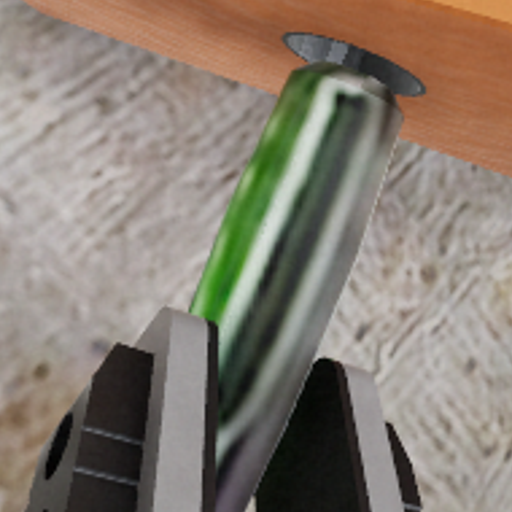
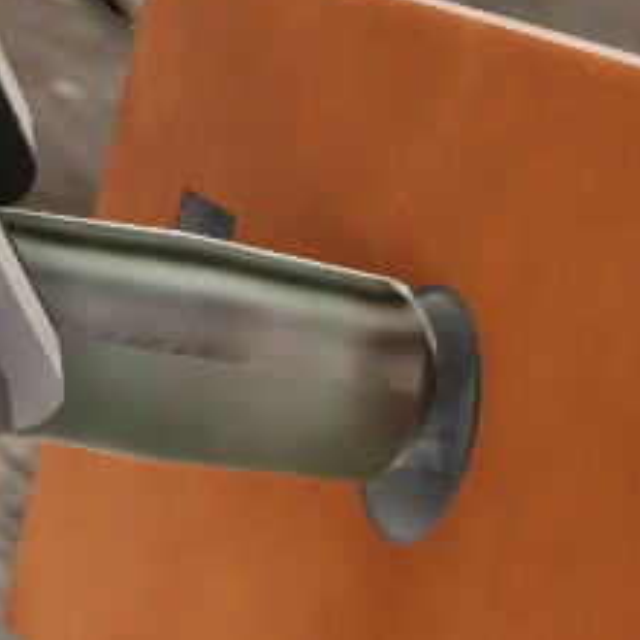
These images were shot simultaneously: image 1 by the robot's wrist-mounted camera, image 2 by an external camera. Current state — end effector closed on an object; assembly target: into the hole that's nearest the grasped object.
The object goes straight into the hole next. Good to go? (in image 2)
Not yet. Move the object 2.4 mm down in the image and 1.9 mm farther from the camera. Then guide it straight in.
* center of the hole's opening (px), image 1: [352, 65]
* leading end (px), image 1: [353, 78]
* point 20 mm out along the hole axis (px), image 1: [308, 182]
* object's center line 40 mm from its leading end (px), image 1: [251, 333]
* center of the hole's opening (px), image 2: [416, 414]
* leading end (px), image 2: [404, 386]
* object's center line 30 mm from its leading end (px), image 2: [103, 337]
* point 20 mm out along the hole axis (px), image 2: [224, 383]
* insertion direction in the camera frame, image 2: [0.86, 0.15, 0.49]
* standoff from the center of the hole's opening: 2.7 mm
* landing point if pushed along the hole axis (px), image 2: [429, 390]
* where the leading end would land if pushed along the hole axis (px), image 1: [358, 63]
